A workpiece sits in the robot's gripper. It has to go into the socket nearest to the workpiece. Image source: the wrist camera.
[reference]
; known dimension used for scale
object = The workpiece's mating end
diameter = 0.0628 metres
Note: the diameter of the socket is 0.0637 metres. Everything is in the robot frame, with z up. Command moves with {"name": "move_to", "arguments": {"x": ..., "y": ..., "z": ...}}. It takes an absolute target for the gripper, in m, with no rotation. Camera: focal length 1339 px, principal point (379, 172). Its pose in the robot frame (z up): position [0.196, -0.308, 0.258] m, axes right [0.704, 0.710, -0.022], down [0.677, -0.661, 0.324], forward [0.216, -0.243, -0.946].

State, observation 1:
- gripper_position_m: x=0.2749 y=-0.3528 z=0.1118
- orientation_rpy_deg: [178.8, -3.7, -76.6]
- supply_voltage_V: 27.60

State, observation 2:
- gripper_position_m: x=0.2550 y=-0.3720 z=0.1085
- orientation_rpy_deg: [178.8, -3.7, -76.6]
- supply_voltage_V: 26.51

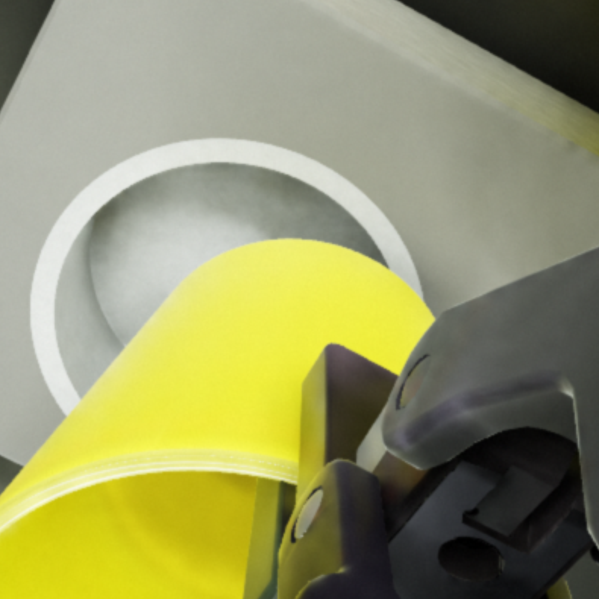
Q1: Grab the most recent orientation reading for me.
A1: [178.8, -3.7, -76.6]
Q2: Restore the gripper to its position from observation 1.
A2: {"name": "move_to", "arguments": {"x": 0.2749, "y": -0.3528, "z": 0.1118}}
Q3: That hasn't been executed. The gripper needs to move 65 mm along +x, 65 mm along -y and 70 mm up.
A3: {"name": "move_to", "arguments": {"x": 0.3200, "y": -0.4370, "z": 0.1785}}
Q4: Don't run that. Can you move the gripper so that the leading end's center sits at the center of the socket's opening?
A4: {"name": "move_to", "arguments": {"x": 0.2408, "y": -0.3766, "z": 0.1046}}
